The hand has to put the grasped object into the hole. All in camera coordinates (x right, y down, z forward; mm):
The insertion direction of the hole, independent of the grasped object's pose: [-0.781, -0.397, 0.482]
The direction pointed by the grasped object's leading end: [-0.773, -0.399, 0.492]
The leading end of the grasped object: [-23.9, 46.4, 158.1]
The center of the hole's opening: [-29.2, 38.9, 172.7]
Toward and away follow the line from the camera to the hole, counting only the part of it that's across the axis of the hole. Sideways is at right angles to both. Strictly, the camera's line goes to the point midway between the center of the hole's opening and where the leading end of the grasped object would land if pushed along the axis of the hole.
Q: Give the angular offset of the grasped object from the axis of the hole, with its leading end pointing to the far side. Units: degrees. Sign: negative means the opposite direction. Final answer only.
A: +1
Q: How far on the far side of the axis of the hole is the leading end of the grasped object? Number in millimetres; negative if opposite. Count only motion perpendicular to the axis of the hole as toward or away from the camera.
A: -6.9
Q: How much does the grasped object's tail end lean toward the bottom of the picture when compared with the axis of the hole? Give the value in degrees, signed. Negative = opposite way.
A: +1
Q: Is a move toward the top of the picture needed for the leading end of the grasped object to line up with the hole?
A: Yes
